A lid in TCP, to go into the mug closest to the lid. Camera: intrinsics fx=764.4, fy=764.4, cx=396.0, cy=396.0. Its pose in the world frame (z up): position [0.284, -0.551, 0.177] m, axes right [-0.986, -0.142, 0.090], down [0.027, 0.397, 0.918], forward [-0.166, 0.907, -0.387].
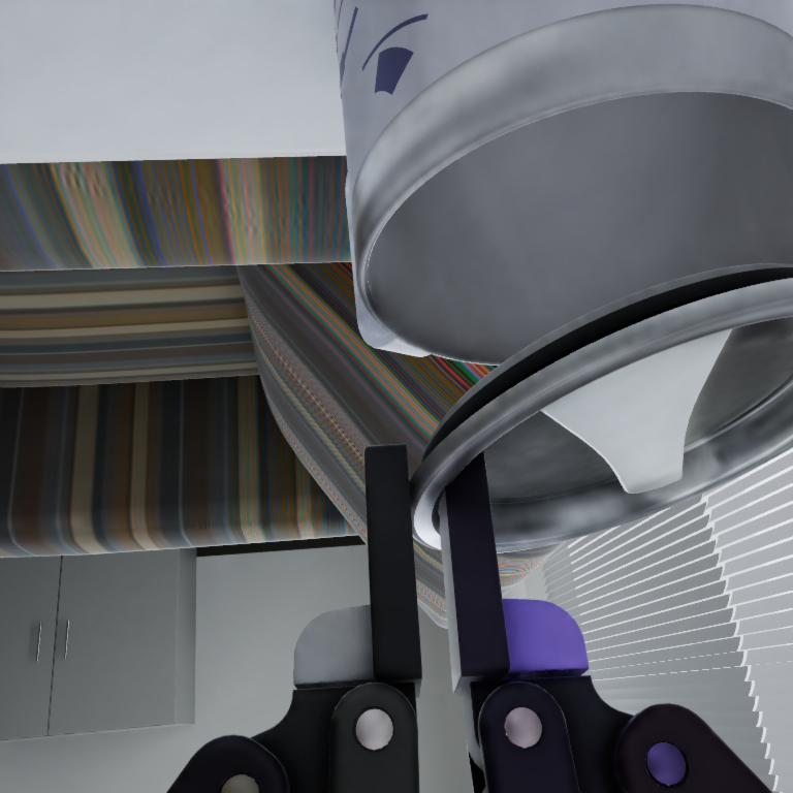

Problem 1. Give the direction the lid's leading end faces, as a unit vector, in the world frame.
[0.18, 0.12, -0.98]
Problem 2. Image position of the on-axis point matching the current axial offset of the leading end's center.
(619, 384)
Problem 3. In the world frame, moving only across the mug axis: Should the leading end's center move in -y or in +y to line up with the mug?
-y
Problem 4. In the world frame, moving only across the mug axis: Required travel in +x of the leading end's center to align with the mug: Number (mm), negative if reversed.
5.0
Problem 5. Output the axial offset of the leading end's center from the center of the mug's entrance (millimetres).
24.7 mm
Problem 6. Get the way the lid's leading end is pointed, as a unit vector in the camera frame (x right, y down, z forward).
[-0.28, -0.84, 0.46]
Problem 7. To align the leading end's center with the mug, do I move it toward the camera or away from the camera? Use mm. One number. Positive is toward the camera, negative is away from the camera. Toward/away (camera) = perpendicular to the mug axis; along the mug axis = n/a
10.2
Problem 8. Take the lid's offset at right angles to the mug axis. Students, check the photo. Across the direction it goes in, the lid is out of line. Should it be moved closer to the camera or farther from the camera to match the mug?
Closer
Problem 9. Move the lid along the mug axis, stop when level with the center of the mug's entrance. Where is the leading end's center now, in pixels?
(599, 289)
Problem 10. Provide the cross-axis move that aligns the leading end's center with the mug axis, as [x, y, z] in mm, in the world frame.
[5.0, -9.0, 0.0]
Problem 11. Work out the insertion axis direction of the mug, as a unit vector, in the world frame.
[0.00, 0.00, -1.00]
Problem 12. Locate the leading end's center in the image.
(625, 403)
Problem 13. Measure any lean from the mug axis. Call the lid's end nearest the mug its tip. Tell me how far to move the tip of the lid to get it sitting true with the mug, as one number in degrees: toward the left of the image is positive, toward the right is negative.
-12°
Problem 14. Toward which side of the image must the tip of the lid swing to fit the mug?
Right
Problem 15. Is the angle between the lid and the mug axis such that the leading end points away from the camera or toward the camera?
Away
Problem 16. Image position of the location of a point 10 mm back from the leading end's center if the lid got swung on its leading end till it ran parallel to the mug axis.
(636, 453)
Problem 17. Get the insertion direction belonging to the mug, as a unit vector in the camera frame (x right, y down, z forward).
[-0.09, -0.92, 0.39]
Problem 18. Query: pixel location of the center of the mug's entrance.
(592, 264)
